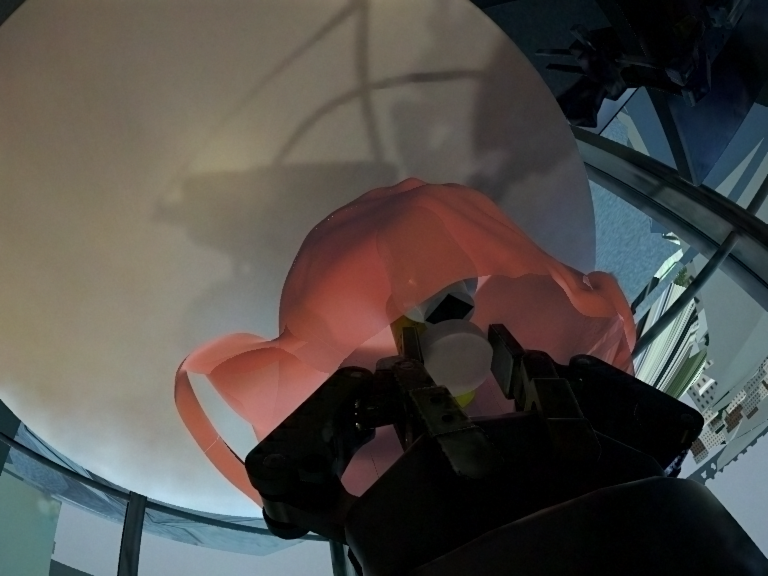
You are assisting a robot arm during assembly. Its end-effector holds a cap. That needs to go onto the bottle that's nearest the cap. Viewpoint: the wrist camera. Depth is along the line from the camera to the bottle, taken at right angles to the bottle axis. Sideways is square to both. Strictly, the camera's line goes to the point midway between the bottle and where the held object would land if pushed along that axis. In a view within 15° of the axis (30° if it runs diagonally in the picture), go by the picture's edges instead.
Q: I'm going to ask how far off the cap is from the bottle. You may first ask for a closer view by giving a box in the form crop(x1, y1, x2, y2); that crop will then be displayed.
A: crop(340, 240, 510, 410)
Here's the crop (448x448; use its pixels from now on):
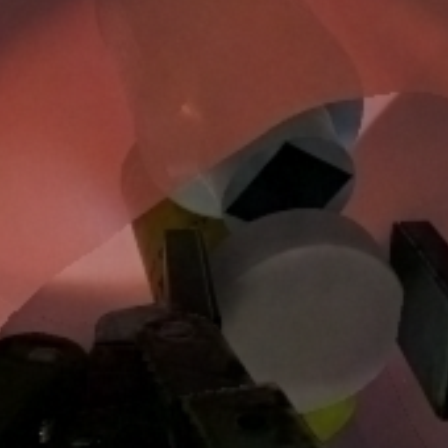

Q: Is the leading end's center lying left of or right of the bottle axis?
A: Left

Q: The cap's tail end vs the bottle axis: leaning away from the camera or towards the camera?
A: Towards

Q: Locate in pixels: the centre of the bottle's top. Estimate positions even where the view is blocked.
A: (289,194)

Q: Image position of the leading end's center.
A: (290,297)

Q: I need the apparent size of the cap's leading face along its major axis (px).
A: 202 px

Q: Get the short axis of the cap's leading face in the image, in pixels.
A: 158 px

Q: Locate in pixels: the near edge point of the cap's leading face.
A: (253,220)

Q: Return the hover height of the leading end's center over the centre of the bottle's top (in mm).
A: 27 mm

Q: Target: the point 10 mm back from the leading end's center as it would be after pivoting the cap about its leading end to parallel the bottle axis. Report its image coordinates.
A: (307,336)

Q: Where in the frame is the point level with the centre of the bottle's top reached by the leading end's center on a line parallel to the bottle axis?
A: (249,205)

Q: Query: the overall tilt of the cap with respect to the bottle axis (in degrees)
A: 14 degrees
